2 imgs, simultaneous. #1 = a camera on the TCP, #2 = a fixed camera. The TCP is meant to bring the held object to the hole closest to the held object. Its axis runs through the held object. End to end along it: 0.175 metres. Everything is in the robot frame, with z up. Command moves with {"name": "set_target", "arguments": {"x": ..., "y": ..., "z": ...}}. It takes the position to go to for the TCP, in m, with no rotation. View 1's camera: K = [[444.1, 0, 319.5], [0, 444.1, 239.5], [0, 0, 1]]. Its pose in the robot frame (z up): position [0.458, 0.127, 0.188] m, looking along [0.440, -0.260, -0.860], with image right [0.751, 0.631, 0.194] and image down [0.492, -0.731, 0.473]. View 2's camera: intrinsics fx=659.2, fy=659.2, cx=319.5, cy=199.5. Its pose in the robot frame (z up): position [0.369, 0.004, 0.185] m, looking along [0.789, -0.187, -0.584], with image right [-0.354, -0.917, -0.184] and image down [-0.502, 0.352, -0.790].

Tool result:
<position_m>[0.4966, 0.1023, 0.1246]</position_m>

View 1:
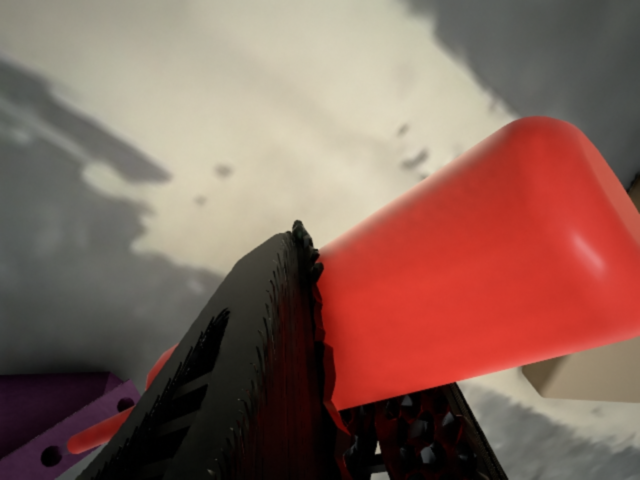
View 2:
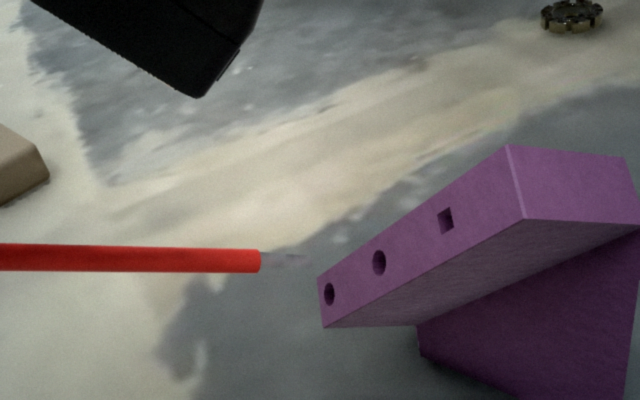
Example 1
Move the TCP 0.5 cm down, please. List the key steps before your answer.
Now at [0.4966, 0.1023, 0.1246]
Move by [0.0000, 0.0000, -0.0050]
x: 0.4966 + 0.0000 = 0.4966
y: 0.1023 + 0.0000 = 0.1023
z: 0.1246 - 0.0050 = 0.1196
Answer: {"name": "set_target", "arguments": {"x": 0.4966, "y": 0.1023, "z": 0.1196}}
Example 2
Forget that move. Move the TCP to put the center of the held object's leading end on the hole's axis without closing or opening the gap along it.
{"name": "set_target", "arguments": {"x": 0.4981, "y": 0.1027, "z": 0.1238}}
